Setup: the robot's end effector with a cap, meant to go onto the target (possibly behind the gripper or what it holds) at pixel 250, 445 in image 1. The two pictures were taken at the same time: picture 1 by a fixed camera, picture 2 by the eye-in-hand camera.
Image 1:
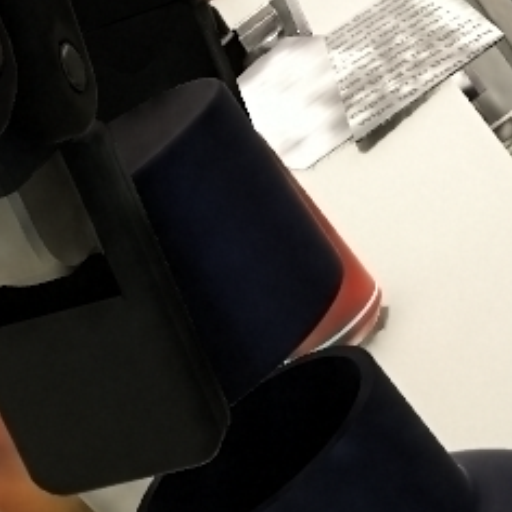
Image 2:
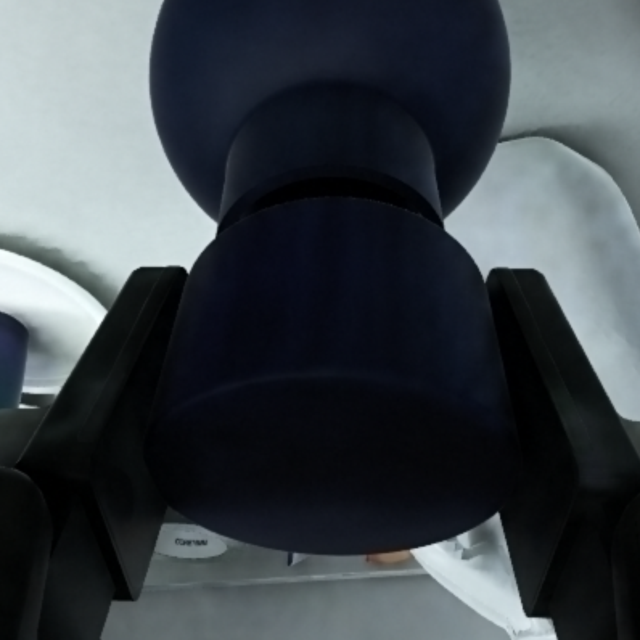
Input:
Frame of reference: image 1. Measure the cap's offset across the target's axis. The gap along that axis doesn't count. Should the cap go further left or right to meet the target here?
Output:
left

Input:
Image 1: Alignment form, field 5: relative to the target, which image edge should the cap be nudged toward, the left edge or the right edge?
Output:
Left edge

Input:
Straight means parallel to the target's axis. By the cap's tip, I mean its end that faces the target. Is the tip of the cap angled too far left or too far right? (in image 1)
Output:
Too far left

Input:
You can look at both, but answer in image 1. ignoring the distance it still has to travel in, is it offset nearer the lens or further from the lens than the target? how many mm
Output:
nearer the lens, 1.2 mm
